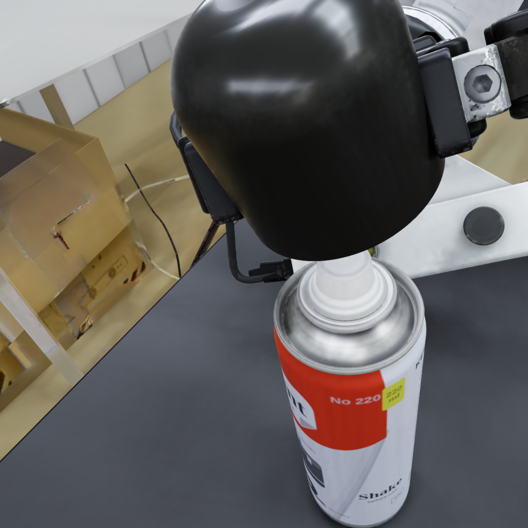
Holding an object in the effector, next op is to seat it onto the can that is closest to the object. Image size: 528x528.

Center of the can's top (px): [344, 258]
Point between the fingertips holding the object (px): [313, 155]
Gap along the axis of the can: 31.4 mm
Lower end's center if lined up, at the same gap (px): [338, 175]
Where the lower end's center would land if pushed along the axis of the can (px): [345, 262]
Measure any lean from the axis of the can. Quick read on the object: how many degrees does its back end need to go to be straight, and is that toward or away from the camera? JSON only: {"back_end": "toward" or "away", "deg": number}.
{"back_end": "away", "deg": 5}
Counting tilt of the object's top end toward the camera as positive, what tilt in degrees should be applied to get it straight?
-5°
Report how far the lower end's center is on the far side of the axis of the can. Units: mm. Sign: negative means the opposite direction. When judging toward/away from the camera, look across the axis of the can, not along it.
-1.5
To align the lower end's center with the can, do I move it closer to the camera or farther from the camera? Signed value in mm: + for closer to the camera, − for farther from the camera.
-1.5
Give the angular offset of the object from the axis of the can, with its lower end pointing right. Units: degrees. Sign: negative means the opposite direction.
+17
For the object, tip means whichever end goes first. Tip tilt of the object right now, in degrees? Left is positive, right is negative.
-17°
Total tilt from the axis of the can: 18°
